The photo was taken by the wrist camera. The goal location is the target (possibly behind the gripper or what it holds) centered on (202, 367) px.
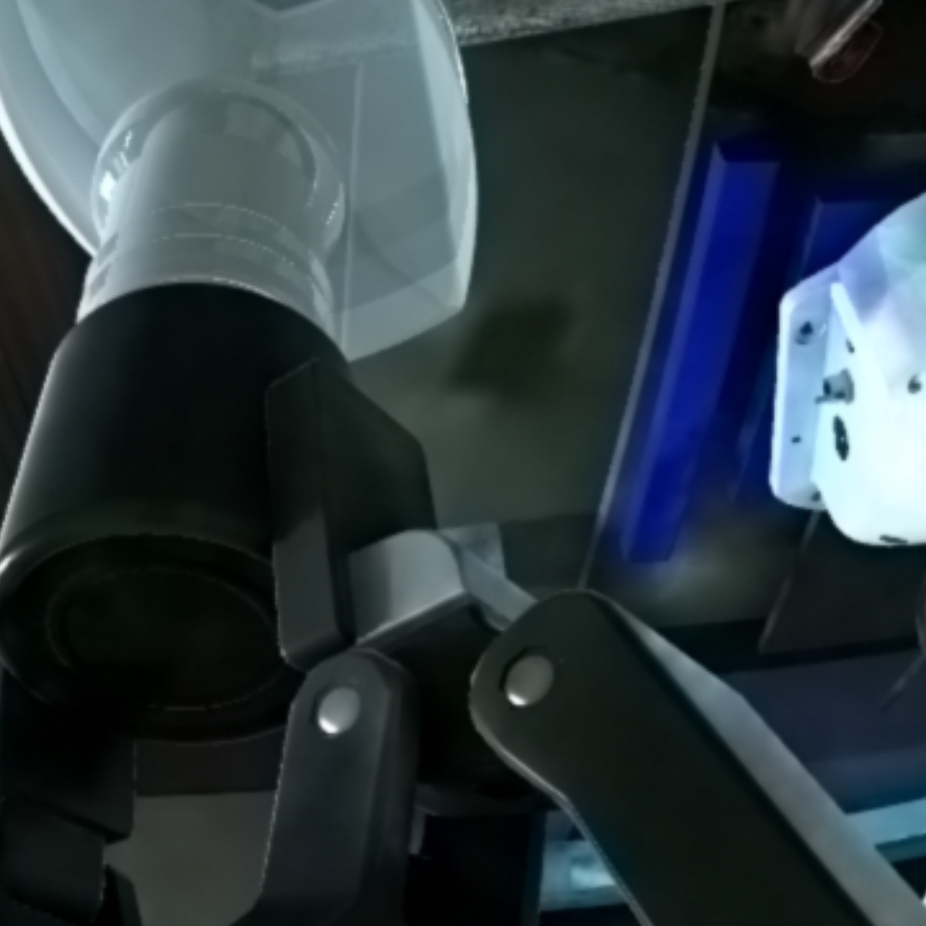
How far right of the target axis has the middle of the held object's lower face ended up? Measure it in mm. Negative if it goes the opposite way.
0.5

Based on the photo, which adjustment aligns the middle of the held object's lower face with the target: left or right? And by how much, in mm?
left, 0.5 mm

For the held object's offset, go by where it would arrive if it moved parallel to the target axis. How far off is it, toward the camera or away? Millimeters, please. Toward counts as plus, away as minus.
+1.6 mm

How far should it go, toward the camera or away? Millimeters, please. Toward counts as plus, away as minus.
-1.6 mm

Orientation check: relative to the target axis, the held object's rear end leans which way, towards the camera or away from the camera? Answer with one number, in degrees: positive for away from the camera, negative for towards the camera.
-4

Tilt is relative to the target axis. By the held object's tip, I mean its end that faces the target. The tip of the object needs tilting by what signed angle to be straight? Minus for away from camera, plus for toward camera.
+4°

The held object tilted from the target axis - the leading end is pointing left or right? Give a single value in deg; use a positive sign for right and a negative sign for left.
2

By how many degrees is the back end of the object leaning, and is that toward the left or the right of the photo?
2°, toward the left.
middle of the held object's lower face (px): [202, 406]
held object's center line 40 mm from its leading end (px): [169, 641]
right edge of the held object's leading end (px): [360, 423]
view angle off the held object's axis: 41 degrees
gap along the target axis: 9.3 mm
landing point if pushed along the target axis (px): [207, 359]
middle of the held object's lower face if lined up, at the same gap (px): [198, 414]
